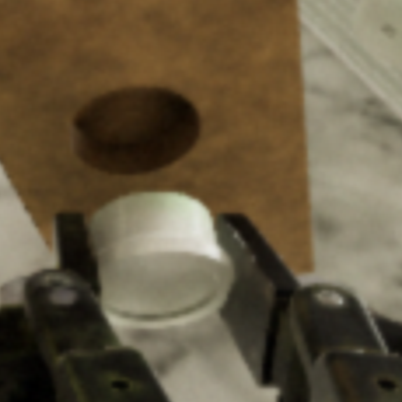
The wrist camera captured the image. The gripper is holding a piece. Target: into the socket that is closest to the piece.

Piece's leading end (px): (148,228)
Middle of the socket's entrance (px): (134,133)
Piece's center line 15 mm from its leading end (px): (156,285)
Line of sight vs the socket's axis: 48 deg
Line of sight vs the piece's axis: 57 deg
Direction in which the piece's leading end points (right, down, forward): [-0.02, -0.76, 0.65]
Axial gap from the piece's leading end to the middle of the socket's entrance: 17.1 mm
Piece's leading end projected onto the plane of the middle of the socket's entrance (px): (140,170)
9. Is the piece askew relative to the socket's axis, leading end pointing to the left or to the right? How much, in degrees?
0 deg
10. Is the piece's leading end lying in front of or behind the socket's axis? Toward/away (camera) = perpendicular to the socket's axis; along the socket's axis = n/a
Behind
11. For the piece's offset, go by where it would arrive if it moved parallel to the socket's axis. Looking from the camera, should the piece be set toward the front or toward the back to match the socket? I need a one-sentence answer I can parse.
It should be set toward the front.
